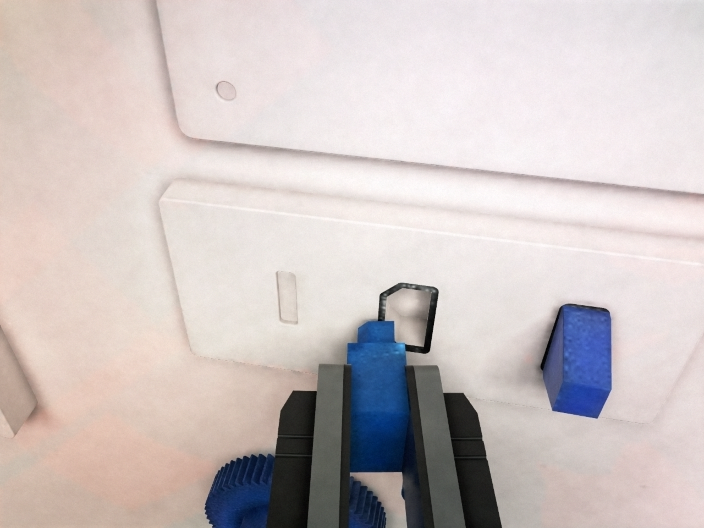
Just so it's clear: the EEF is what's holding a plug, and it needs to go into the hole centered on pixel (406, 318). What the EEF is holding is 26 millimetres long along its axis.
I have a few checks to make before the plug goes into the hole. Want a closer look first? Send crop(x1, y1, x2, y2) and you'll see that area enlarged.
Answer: crop(270, 268, 530, 528)
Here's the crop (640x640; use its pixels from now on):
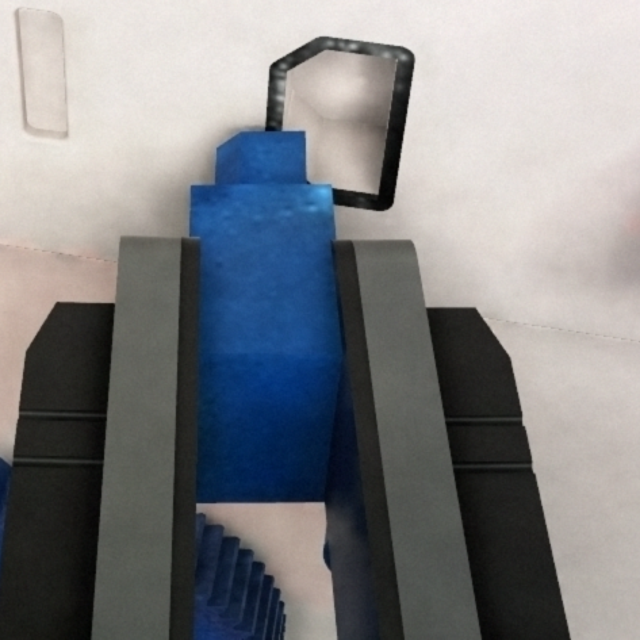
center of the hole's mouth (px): (334, 125)
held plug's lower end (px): (257, 192)
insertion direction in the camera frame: [0.17, -0.64, 0.75]
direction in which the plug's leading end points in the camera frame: [0.00, -0.65, 0.76]
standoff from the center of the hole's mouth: 2.6 mm
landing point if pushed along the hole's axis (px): (261, 172)
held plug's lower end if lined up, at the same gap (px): (331, 145)
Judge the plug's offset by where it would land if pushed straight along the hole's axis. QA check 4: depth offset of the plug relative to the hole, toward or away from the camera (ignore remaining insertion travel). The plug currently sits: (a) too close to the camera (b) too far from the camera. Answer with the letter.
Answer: b
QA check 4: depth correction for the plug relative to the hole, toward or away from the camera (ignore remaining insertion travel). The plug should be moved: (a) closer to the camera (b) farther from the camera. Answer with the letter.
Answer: a
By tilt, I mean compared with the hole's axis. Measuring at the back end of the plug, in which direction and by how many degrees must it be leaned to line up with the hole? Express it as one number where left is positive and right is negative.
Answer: +9.9°
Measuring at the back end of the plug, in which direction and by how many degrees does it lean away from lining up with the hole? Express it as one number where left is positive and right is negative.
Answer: -9.9°
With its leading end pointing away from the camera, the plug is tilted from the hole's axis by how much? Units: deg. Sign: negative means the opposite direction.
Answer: 0.9
